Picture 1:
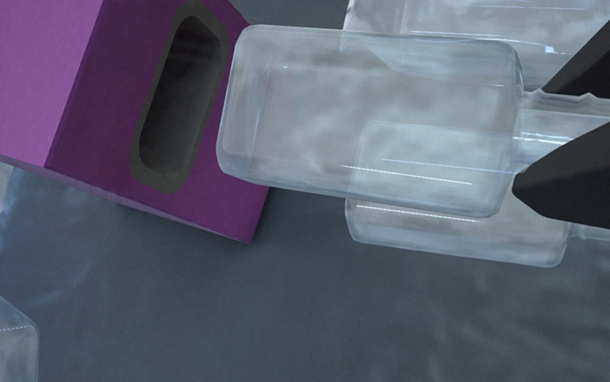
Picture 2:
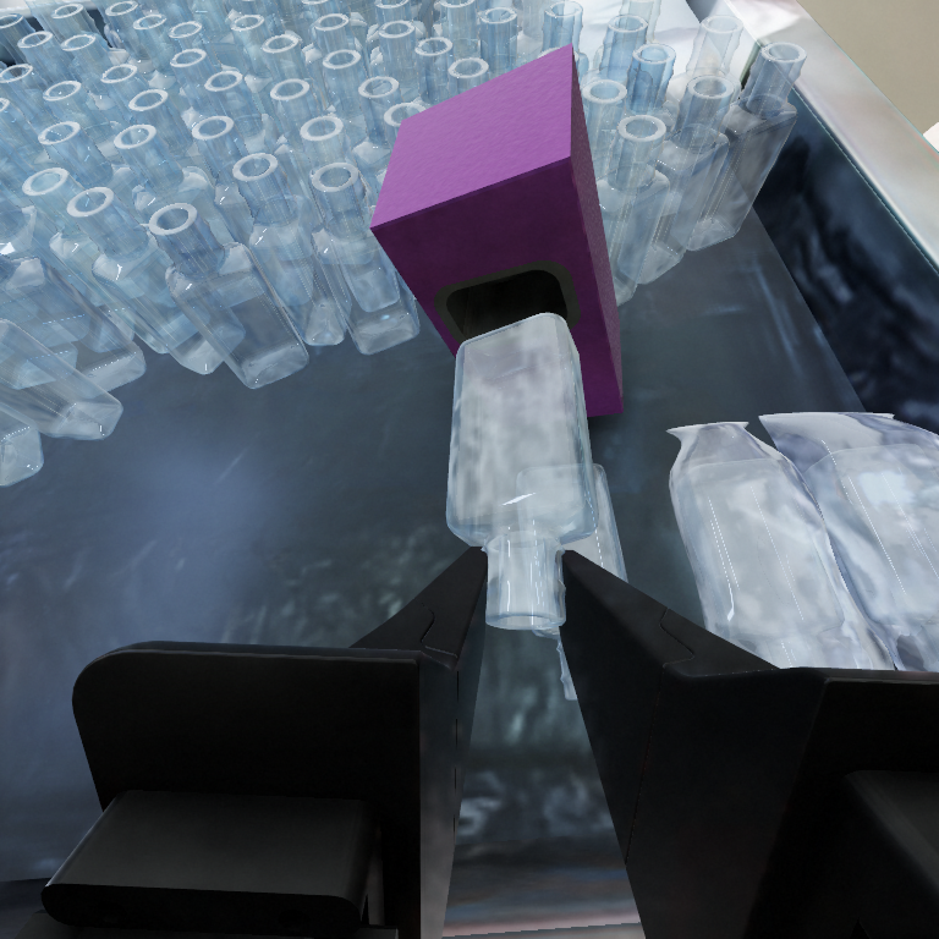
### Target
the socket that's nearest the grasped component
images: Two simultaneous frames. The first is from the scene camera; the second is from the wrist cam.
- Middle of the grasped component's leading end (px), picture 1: (243, 104)
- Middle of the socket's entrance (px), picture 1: (183, 99)
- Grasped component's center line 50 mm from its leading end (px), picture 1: (456, 128)
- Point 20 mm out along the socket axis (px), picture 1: (259, 118)
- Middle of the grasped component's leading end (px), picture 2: (516, 349)
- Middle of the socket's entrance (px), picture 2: (506, 310)
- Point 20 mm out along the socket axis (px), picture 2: (501, 360)
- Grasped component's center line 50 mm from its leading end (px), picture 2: (520, 493)
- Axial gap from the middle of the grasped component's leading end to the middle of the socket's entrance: 13.5 mm
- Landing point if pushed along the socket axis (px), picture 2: (519, 316)
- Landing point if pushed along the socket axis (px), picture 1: (193, 92)

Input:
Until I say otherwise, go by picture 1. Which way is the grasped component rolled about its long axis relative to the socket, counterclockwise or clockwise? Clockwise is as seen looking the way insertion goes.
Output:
Counterclockwise

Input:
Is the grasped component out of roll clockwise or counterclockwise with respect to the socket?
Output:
Counterclockwise

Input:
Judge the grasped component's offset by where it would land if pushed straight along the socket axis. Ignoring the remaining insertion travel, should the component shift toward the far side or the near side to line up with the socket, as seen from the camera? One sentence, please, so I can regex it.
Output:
It should shift toward the near side.

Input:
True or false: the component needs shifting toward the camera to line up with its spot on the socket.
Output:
True

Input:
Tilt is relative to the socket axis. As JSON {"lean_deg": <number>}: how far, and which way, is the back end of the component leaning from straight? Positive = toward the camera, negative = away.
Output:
{"lean_deg": 2.1}

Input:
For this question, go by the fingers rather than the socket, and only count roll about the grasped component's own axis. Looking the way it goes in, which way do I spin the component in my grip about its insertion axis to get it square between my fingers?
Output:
Clockwise

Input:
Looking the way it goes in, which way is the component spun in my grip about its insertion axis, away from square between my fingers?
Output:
Counterclockwise

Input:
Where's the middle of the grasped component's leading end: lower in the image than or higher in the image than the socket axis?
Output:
Higher

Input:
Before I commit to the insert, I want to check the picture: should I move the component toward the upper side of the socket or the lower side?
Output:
Move it toward the lower side in the picture.

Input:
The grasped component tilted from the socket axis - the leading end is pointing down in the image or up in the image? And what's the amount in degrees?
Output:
Down, 6.5°

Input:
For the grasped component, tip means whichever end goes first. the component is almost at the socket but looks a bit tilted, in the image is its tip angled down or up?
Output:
its tip is angled down.

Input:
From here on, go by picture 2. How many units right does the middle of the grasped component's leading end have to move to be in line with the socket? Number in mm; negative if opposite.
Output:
-4.1
